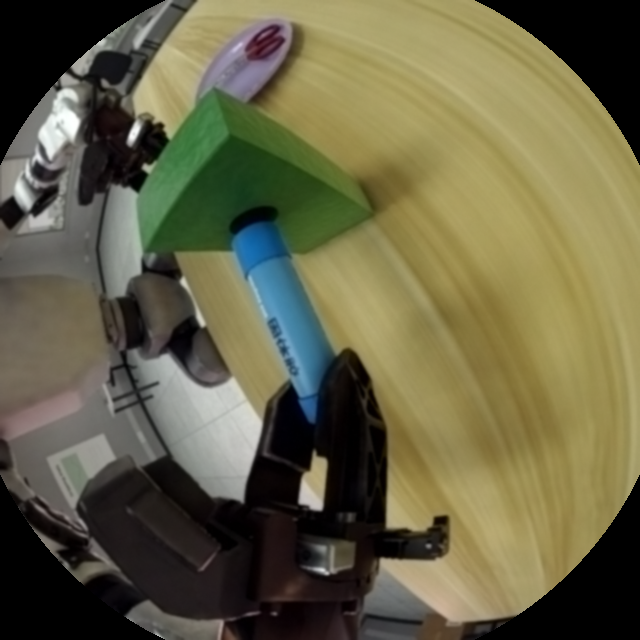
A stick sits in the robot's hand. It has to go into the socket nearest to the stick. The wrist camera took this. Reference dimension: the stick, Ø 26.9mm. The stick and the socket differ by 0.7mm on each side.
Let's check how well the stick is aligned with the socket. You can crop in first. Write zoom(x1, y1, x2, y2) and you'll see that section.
zoom(140, 160, 400, 420)
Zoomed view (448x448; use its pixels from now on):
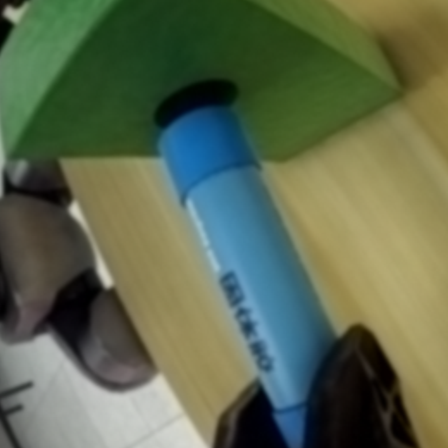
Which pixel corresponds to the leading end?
[198, 132]
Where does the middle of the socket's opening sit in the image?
[196, 105]
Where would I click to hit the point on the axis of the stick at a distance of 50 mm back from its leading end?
[261, 278]
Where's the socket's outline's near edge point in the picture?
[189, 84]
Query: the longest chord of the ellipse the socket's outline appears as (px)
91 px
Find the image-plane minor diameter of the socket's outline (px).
40 px
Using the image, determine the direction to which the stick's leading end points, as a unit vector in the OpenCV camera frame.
[-0.42, -0.90, 0.11]
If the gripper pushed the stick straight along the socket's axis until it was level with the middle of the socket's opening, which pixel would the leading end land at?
[191, 112]
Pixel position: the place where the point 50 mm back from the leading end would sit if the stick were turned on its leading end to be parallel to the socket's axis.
[255, 282]
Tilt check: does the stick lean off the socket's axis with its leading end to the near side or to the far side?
Far side
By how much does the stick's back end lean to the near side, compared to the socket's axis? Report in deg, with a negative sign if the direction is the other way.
+6
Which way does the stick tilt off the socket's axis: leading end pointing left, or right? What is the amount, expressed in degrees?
Left, 2°
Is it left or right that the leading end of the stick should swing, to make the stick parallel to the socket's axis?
Right
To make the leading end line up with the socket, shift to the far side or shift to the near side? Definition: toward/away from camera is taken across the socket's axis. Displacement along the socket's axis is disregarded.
Near side
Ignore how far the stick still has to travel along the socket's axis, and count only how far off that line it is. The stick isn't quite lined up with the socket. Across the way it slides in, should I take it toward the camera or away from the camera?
toward
